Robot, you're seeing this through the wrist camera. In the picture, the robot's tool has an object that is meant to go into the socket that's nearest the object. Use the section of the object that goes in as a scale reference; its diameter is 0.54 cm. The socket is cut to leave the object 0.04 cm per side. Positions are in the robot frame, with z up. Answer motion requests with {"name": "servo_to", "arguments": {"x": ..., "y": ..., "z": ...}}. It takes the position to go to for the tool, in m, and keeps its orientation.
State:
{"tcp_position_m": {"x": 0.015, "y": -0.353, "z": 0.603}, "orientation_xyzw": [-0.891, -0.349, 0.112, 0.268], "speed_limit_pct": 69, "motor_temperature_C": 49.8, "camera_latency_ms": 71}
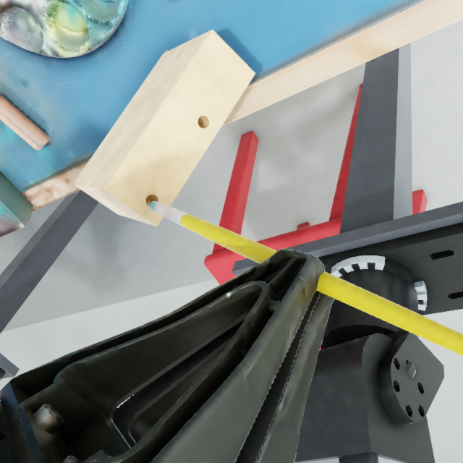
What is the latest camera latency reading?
71 ms

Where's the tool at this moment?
{"x": 0.015, "y": -0.353, "z": 0.603}
